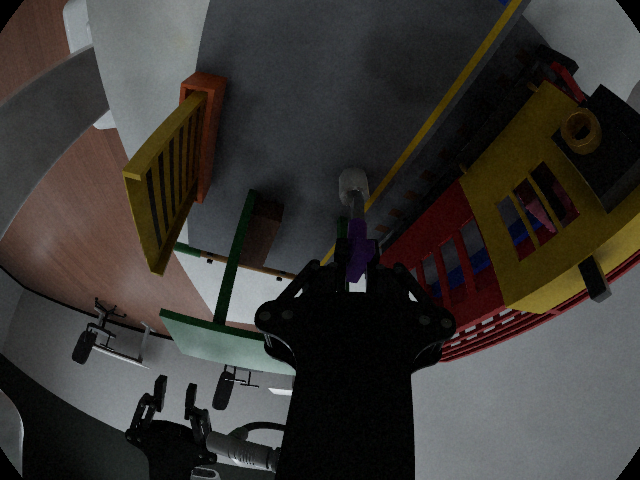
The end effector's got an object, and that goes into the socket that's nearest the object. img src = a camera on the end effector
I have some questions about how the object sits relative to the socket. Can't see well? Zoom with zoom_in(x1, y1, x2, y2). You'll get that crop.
zoom_in(310, 130, 410, 230)
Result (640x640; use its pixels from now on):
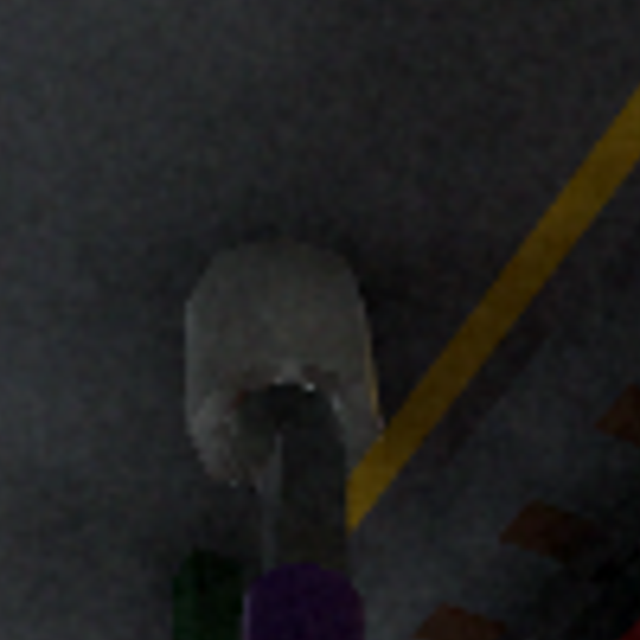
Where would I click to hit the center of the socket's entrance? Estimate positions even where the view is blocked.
[285, 431]
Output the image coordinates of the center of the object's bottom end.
[305, 445]
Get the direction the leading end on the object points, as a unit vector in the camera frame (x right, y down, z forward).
[0.11, -0.79, 0.61]
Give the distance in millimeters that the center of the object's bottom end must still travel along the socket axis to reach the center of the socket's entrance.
8 mm
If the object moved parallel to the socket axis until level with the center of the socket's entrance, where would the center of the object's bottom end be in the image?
[301, 398]
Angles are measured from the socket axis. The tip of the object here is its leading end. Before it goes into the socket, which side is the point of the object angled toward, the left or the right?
It's angled toward the right.
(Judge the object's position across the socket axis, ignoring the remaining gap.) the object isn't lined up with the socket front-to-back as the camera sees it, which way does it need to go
back, away from the camera
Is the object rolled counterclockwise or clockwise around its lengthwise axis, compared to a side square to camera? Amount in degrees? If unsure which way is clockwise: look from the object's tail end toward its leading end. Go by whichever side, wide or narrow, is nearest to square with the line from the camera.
Hard to tell from this view: probably between 27 degrees clockwise and 5 degrees counterclockwise. A closer look or another angle would help.
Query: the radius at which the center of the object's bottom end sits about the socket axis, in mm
6 mm
